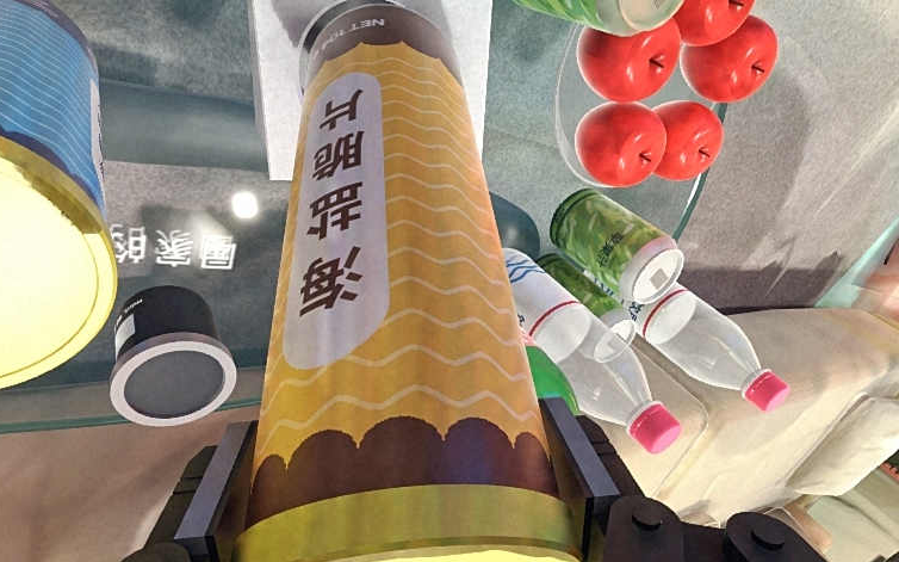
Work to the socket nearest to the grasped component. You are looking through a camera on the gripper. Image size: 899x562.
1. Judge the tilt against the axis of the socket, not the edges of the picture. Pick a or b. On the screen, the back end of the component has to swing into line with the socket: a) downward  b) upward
b

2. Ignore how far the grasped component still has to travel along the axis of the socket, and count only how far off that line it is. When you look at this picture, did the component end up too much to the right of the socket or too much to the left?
right
